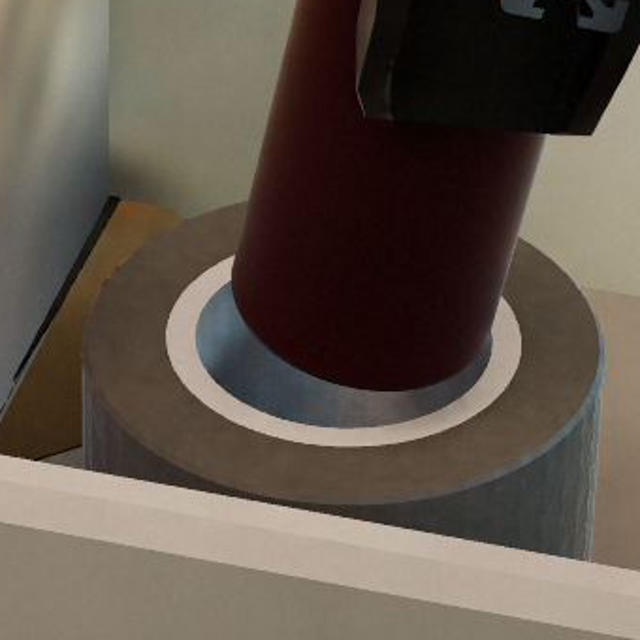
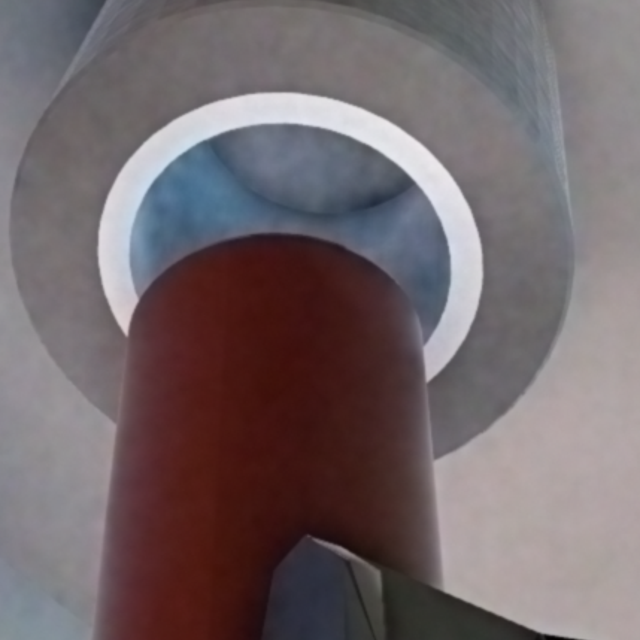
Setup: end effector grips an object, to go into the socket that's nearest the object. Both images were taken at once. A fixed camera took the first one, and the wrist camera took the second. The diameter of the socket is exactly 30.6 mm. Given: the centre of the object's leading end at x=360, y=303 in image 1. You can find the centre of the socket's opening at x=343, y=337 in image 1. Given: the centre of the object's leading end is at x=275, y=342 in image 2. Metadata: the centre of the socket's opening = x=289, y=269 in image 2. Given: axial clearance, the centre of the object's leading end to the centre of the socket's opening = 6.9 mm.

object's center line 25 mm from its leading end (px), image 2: x=272, y=556
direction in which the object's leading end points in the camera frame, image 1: [-0.20, 0.76, 0.61]
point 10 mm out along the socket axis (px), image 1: x=346, y=258
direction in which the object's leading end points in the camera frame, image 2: [-0.04, -0.65, 0.76]
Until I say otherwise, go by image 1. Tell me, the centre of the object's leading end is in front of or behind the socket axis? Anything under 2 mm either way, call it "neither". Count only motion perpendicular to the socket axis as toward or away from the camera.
in front
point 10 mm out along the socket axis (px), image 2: x=278, y=326
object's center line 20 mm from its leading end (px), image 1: x=399, y=154
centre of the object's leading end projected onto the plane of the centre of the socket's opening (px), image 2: x=284, y=302
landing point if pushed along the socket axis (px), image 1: x=358, y=358
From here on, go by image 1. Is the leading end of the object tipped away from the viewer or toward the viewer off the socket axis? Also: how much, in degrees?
away, 4.8°
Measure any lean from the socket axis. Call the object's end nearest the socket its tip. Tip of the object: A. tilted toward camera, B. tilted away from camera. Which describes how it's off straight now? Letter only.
B
